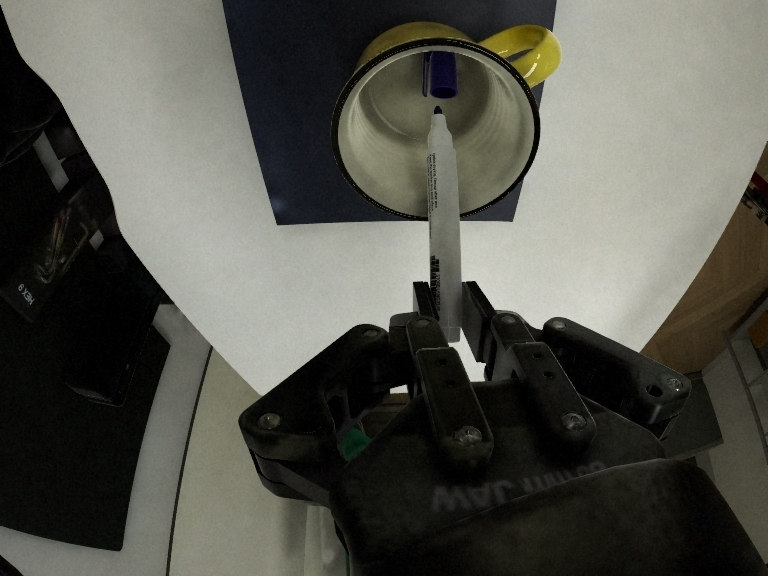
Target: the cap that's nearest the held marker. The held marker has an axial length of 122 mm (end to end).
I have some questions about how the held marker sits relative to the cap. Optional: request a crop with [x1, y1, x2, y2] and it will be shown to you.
[380, 60, 490, 170]
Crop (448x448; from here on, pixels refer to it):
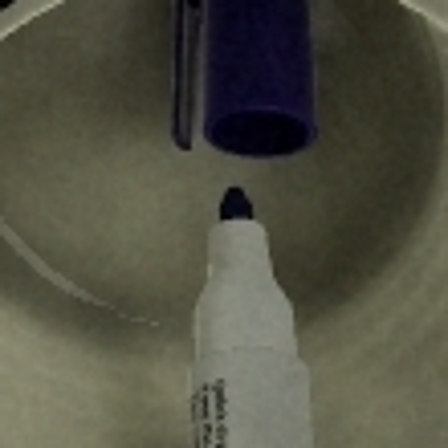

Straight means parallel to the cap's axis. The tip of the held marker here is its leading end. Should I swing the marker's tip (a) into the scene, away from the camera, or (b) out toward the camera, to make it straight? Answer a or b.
b

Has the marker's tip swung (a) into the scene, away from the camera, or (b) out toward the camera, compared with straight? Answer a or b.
a

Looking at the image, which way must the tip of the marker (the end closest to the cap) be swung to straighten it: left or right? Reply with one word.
right

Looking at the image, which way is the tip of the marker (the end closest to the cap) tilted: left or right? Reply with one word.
left

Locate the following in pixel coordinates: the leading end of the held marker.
(234, 186)

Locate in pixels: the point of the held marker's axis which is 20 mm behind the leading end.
(243, 315)

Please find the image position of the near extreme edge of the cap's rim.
(260, 110)

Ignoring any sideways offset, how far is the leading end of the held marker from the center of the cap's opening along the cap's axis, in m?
0.0101 m

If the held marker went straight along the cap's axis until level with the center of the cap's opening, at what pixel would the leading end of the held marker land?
(233, 122)

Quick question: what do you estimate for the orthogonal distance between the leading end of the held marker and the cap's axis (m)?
0.0047
